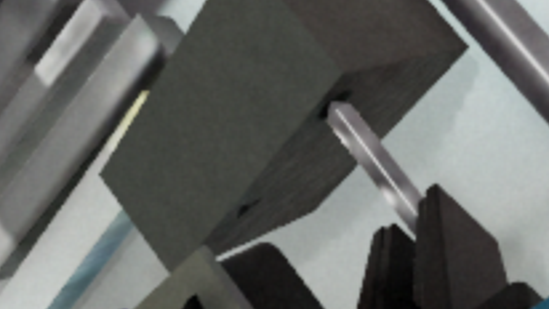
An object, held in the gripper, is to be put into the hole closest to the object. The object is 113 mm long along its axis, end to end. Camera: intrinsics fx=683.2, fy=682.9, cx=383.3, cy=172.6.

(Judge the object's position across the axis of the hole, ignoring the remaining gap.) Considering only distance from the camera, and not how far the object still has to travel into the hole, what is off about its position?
It is too close to the camera
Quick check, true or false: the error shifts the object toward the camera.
True
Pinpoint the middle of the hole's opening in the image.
[333, 105]
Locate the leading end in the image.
[331, 102]
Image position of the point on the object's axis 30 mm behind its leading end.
[398, 189]
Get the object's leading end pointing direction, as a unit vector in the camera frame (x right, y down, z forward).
[-0.60, -0.78, 0.16]
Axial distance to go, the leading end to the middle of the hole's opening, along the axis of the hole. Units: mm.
1.9 mm
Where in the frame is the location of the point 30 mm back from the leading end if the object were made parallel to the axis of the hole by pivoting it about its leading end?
[399, 187]
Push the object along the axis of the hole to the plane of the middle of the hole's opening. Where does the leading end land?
[327, 97]
